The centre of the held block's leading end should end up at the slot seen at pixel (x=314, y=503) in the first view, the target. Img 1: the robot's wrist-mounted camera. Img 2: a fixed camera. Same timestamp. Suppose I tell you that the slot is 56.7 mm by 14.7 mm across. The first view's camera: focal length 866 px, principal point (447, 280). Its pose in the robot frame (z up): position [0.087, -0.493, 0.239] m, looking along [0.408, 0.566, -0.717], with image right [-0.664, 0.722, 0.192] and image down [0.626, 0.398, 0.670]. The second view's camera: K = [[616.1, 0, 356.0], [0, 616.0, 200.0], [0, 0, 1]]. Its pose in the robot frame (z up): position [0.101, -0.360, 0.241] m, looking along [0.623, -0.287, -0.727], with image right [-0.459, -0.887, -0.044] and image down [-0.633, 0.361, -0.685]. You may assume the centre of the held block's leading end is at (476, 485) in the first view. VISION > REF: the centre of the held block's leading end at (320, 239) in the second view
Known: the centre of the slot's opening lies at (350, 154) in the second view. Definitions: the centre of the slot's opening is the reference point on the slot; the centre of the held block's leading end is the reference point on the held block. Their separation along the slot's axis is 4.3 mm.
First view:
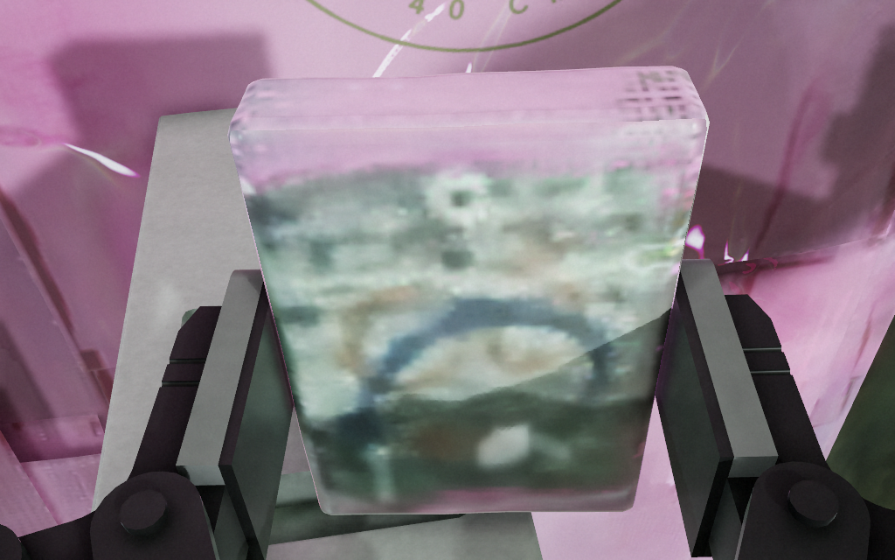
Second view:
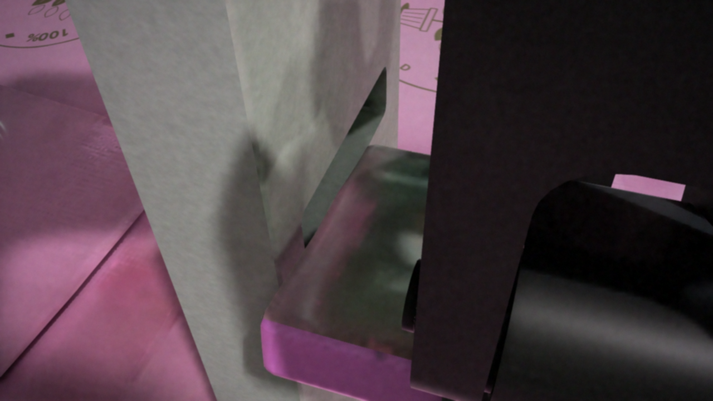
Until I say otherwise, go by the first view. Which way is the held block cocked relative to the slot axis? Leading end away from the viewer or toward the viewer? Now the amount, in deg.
toward, 1 degree

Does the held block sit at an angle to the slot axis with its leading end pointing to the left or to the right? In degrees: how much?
right, 1 degree

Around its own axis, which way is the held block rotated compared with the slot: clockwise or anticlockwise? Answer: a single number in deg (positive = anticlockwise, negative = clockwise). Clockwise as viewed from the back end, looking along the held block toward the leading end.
-9

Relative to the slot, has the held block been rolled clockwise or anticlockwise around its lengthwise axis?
clockwise

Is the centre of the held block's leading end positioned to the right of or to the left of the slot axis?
right

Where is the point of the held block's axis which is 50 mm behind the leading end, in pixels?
(471, 284)

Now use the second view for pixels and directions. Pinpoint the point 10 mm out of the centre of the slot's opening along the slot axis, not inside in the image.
(392, 163)

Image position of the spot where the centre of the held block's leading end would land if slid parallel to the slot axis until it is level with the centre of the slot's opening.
(299, 234)

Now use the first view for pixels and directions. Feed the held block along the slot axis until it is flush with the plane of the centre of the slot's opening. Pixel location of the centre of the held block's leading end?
(476, 498)

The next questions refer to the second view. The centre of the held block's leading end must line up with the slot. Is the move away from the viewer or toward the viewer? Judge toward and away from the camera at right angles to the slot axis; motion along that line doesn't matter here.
away

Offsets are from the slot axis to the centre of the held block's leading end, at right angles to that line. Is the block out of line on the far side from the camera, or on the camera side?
On the camera side, 24 mm.
